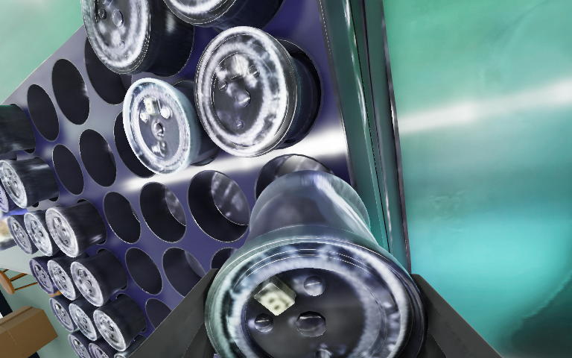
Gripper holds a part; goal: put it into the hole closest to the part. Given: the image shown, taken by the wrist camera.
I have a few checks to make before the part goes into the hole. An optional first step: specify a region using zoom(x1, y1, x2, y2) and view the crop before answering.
zoom(190, 58, 490, 358)
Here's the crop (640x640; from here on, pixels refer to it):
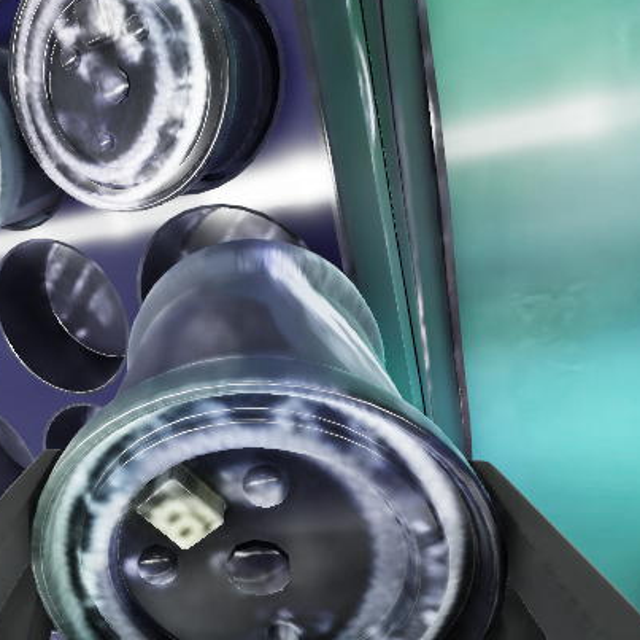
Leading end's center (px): x=252, y=352
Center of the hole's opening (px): x=226, y=303
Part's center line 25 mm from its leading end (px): x=253, y=402
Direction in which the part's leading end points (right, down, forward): [0.08, -0.30, 0.95]
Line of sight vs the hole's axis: 31°
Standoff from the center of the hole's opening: 30.7 mm
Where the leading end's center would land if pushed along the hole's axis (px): x=279, y=312
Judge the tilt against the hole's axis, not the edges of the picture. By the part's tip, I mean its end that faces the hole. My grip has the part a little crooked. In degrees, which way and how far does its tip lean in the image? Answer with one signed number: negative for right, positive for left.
19°
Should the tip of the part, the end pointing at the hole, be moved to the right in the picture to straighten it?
Yes
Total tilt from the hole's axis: 19°
